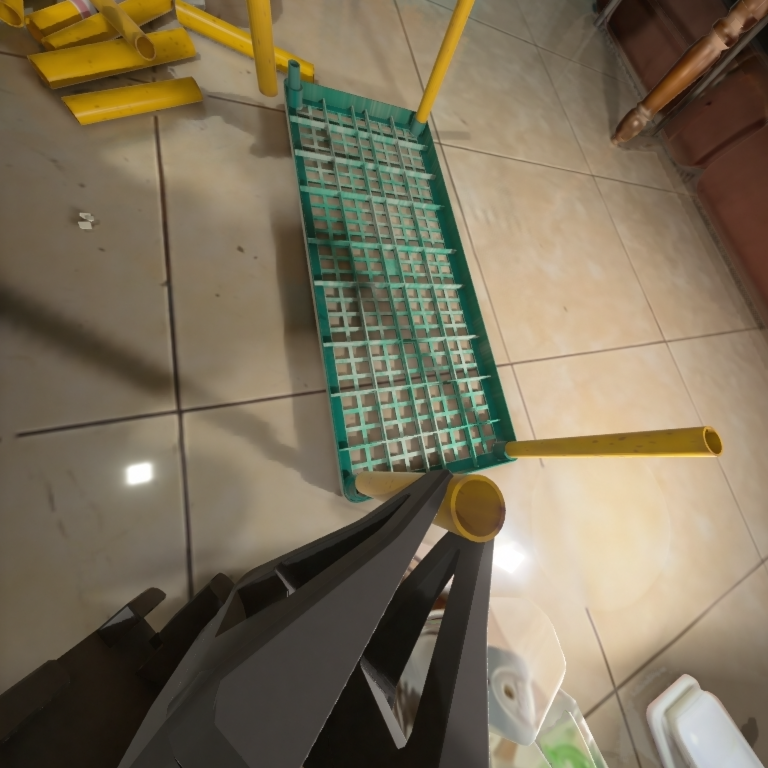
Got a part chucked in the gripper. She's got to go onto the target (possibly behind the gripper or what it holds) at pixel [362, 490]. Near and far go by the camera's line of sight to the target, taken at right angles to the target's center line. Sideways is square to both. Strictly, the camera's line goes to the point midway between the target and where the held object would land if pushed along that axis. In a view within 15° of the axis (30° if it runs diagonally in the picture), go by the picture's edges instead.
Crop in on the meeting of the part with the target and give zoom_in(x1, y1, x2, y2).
zoom_in(310, 430, 410, 530)
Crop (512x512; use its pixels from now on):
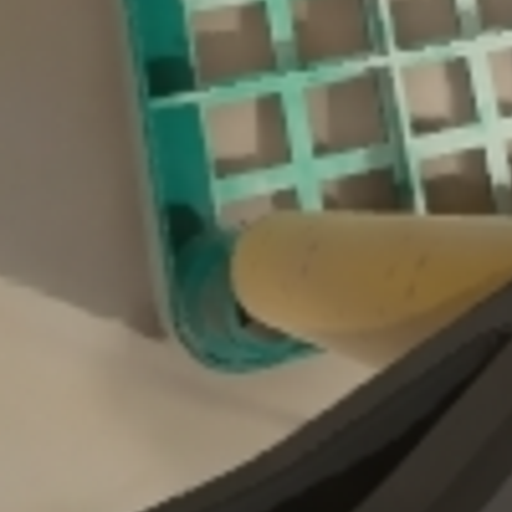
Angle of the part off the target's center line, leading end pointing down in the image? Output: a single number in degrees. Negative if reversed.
1
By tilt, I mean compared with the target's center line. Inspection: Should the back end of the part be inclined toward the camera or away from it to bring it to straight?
The back end should be inclined 4° away from the camera.
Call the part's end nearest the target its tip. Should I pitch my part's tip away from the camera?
No.
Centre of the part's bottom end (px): [285, 267]
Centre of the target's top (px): [269, 309]
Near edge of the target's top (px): [229, 294]
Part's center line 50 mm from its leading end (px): [353, 282]
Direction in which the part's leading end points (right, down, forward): [-0.26, 0.29, 0.92]
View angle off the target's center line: 15 degrees
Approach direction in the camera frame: [-0.31, 0.25, 0.92]
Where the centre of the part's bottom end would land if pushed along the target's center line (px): [280, 266]
